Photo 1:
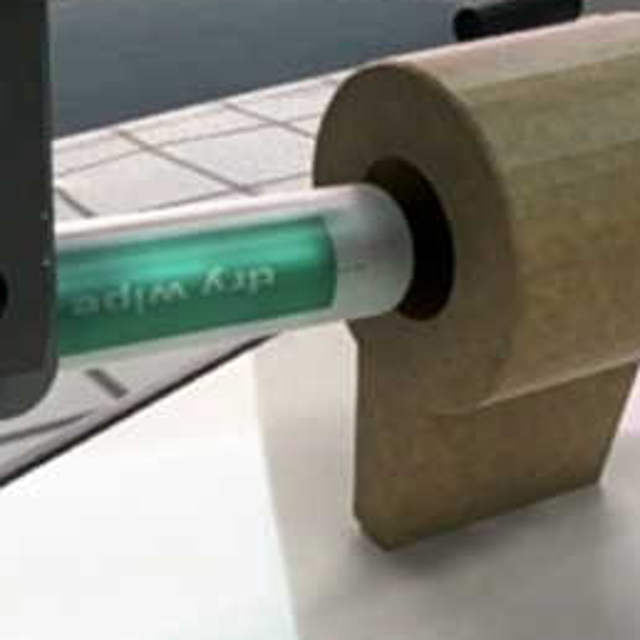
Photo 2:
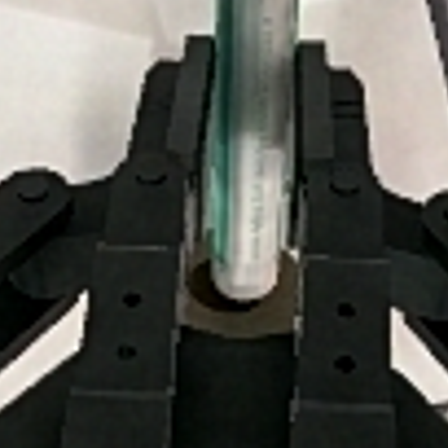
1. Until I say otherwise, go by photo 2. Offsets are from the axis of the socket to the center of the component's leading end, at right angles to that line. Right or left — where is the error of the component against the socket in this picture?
Right

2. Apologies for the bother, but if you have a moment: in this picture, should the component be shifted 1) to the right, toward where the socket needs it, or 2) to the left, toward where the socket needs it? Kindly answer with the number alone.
2

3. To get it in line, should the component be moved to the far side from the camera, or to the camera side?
To the camera side, 2.0 mm.

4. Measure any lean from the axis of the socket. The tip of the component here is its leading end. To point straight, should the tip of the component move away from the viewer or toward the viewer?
toward

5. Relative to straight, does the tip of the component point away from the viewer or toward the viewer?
away

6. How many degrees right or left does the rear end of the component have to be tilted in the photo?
4° right.

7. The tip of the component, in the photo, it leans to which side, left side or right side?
right

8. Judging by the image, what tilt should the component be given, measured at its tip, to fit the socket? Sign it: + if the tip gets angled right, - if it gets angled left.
-4°
